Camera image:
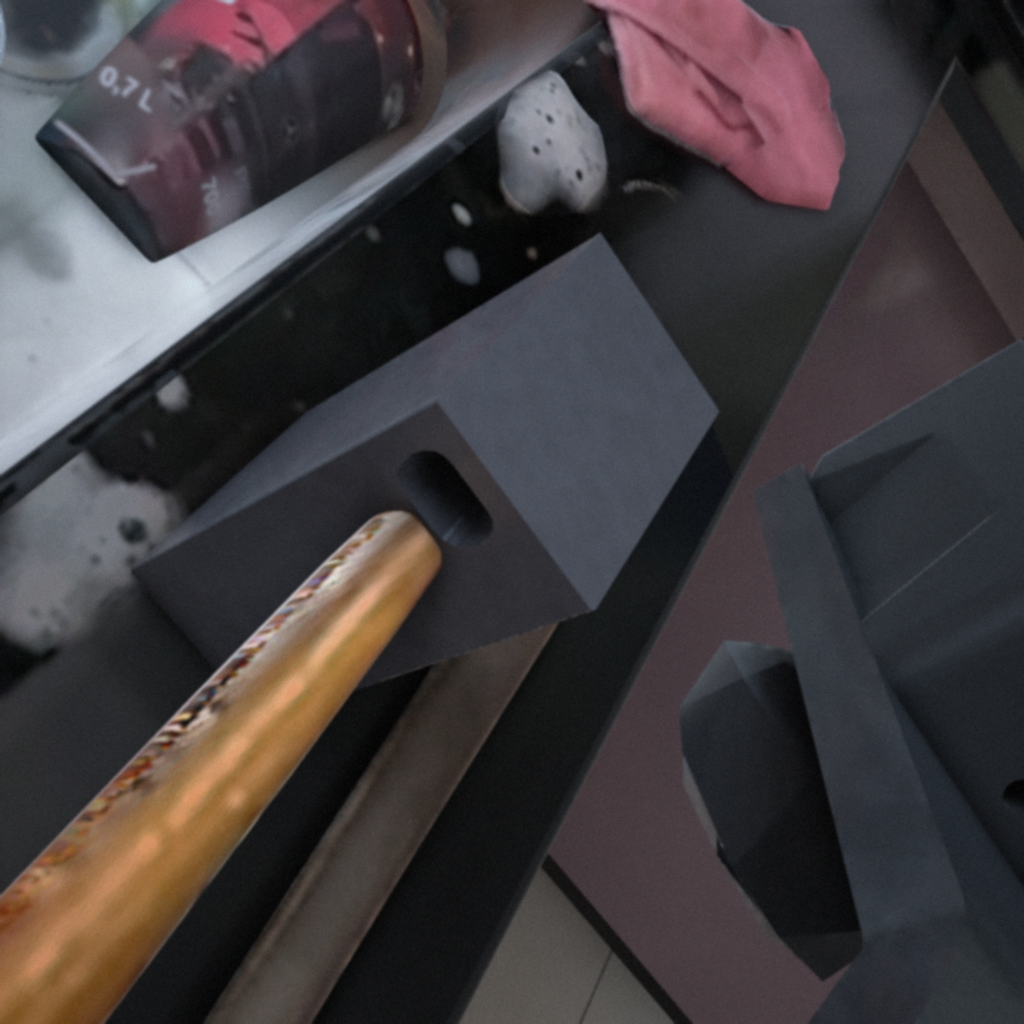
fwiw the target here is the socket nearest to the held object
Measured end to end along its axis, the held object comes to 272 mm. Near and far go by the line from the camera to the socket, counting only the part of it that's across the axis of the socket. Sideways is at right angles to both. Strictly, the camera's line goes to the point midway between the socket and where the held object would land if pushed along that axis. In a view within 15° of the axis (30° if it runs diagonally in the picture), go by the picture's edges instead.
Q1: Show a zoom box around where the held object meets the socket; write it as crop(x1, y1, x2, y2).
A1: crop(220, 410, 600, 790)
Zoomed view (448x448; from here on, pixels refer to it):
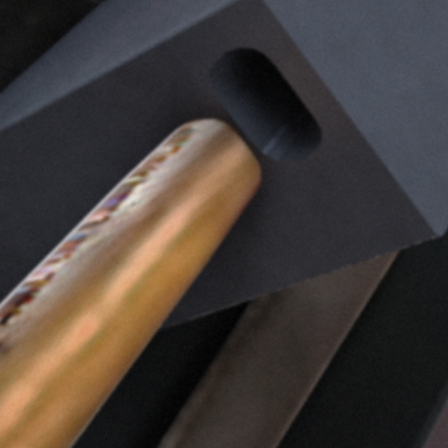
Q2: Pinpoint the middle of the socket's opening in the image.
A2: [264, 106]
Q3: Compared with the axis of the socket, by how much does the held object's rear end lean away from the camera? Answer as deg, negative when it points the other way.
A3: 1.1
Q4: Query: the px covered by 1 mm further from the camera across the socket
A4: 6.4
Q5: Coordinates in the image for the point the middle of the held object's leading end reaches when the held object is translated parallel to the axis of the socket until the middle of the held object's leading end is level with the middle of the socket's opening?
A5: [225, 149]
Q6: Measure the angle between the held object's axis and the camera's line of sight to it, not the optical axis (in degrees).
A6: 49.6°
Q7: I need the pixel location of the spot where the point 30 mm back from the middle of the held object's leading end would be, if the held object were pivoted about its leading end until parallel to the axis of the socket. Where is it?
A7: [75, 323]
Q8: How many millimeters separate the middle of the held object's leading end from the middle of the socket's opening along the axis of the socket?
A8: 0 mm
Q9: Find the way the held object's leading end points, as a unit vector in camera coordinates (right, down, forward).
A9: [0.44, -0.57, 0.70]
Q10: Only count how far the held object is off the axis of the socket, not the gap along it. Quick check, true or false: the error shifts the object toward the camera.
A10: False
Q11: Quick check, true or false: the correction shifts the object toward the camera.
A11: True
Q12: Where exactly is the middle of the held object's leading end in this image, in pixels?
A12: [224, 150]
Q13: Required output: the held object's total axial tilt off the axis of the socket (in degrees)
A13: 1.1°
